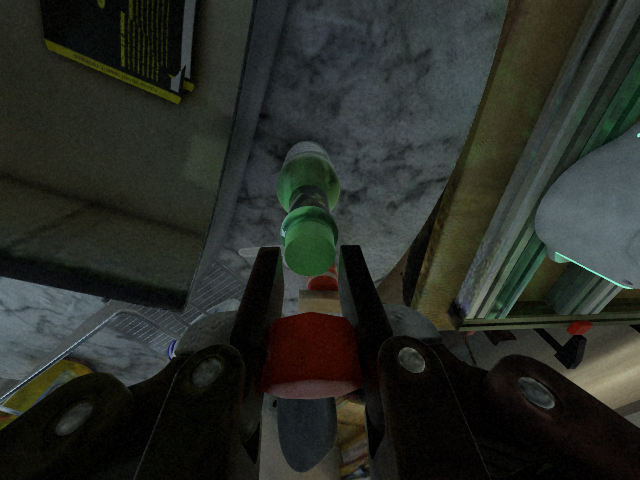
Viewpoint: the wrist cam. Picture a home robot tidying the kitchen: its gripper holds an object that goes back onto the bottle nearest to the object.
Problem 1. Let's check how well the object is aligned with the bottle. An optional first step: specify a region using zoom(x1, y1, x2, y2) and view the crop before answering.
zoom(170, 170, 460, 460)
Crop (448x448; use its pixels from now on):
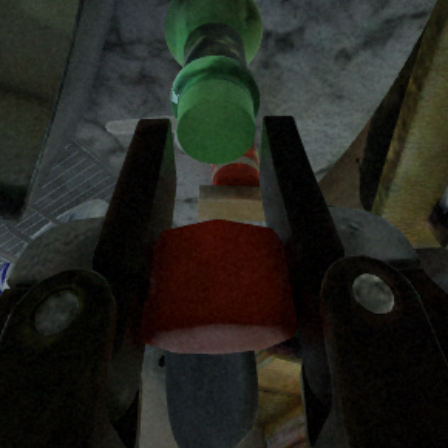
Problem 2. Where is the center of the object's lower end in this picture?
(218, 250)
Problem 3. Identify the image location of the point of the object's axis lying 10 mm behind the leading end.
(219, 314)
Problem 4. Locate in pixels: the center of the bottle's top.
(216, 134)
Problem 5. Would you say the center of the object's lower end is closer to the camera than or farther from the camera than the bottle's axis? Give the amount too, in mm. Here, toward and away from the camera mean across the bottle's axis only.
closer, 2 mm
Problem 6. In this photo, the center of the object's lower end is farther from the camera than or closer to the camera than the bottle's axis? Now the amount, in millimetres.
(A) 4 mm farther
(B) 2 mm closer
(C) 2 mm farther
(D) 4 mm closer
B
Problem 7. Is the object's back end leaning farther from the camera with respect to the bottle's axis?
yes
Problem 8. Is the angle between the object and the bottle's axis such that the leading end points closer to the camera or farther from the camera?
closer
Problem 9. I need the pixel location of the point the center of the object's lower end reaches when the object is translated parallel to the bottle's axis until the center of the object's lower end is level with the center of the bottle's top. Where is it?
(215, 129)
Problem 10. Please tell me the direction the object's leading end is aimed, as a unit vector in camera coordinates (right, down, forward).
[-0.04, -0.72, 0.69]
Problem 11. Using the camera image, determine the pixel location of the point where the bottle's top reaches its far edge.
(217, 165)
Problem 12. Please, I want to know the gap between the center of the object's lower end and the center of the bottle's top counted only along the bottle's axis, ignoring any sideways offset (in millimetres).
38 mm
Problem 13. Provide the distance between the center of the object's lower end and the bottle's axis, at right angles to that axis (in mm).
2 mm
